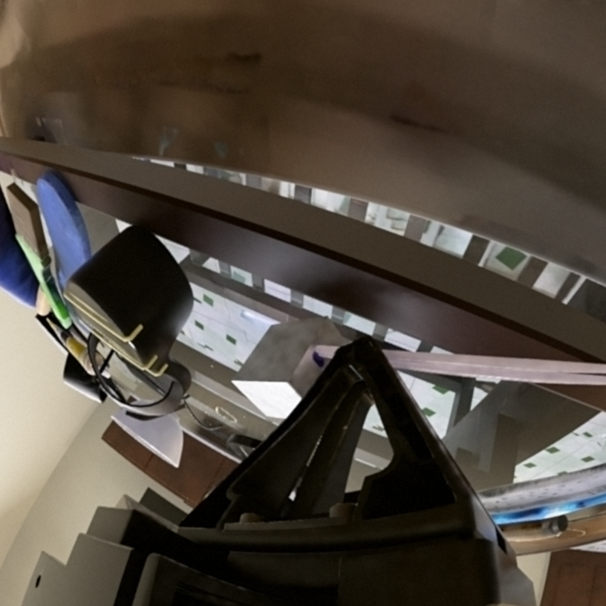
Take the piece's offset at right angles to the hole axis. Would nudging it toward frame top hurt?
Yes

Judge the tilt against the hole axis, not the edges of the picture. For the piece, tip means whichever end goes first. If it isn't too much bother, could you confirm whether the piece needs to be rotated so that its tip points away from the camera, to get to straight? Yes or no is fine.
No

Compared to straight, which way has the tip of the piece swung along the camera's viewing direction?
Away from the camera

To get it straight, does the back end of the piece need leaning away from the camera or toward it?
Away from the camera

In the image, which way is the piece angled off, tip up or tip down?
Tip up

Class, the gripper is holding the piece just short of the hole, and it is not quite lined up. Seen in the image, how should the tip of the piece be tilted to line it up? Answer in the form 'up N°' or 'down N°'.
down 7°

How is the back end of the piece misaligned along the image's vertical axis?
Tilted down
